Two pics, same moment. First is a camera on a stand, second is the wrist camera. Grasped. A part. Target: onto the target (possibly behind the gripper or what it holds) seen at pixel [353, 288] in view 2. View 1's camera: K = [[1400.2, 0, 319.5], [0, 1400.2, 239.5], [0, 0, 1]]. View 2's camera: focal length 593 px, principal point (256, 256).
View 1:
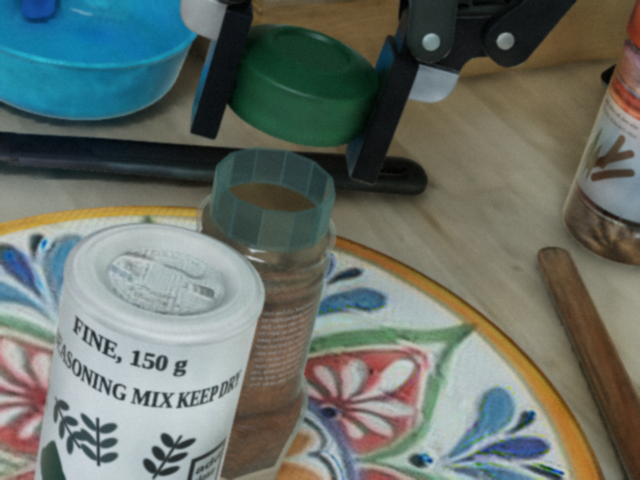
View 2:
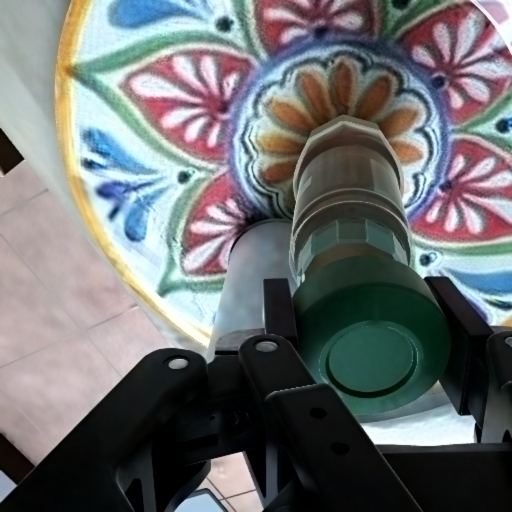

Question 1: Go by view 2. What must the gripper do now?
Swing the part's back end 6 deg left, pivoting on its leading end. Shift the part 1.3 mm left and 4.0 mm away from the camera. Then push it straight on.
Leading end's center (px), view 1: (292, 108)
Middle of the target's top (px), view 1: (276, 179)
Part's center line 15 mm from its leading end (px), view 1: (307, 61)
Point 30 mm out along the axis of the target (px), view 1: (295, 88)
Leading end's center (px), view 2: (360, 319)
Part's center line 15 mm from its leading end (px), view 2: (369, 353)
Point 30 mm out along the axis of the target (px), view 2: (357, 351)
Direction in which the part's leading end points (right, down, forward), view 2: [0.00, -0.48, 0.88]
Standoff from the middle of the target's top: 21.3 mm
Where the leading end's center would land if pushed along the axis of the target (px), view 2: (356, 276)
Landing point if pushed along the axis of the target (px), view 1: (279, 172)
